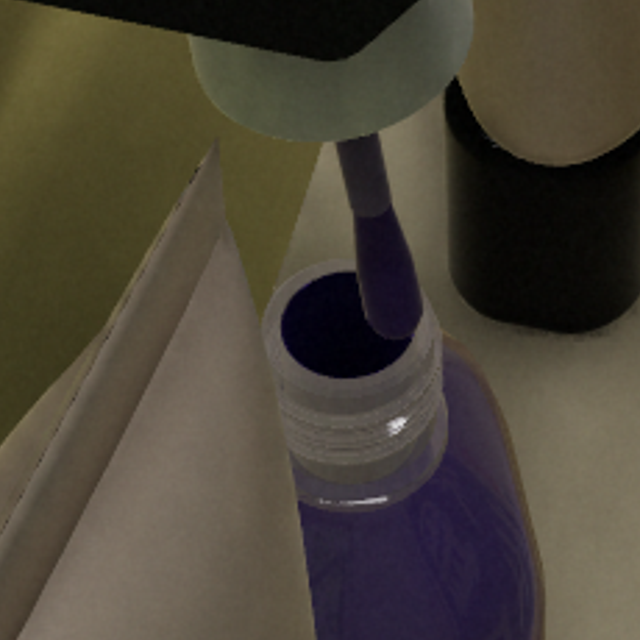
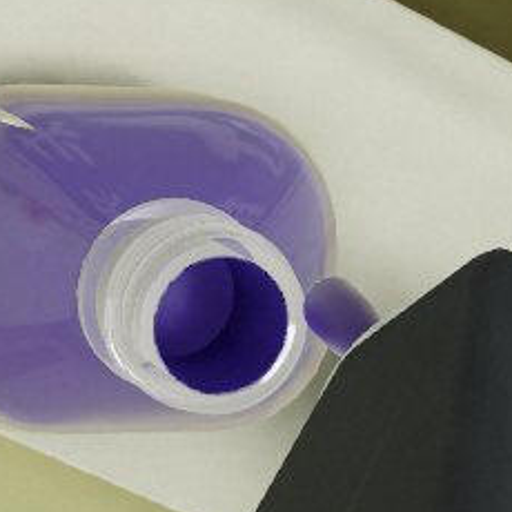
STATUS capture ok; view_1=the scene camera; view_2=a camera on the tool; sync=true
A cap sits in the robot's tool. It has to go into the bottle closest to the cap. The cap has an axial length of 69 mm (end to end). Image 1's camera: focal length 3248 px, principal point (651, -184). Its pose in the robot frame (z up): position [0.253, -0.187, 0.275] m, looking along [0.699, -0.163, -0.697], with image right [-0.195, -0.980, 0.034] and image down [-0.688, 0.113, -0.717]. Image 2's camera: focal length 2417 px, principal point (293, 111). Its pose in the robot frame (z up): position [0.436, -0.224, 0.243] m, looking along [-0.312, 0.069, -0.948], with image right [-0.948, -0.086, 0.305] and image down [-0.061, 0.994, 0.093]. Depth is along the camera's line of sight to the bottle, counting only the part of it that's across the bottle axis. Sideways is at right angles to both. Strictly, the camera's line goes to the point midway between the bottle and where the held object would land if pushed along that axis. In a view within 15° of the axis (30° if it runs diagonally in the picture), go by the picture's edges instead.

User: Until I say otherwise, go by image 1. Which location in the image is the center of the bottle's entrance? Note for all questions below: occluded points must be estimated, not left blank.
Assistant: (348, 323)
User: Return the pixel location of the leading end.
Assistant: (397, 323)
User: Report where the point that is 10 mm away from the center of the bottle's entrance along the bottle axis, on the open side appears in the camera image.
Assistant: (343, 232)
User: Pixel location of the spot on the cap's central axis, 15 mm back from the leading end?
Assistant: (365, 175)
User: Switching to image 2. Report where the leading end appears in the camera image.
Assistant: (327, 300)
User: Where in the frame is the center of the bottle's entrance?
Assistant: (222, 325)
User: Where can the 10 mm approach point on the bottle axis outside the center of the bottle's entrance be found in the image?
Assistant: (266, 354)
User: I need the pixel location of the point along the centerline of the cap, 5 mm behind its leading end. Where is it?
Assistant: (348, 322)
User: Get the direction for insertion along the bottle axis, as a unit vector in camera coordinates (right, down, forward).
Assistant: [-0.31, -0.09, 0.95]
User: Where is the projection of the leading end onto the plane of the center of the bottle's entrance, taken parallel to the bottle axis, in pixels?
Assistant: (298, 285)
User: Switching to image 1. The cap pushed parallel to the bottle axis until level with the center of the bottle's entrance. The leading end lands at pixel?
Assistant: (399, 376)
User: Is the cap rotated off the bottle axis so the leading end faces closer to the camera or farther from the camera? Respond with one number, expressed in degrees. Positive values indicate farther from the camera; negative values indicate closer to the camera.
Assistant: -2
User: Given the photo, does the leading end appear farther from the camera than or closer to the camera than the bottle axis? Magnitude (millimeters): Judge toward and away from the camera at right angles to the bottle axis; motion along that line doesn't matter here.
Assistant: 4.7 mm closer
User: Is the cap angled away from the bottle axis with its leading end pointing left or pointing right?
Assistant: right
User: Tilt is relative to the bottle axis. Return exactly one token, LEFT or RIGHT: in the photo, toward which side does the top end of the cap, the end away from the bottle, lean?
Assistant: LEFT
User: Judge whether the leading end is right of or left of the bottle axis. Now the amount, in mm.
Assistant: 3.4 mm right
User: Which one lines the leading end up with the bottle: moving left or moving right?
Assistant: left
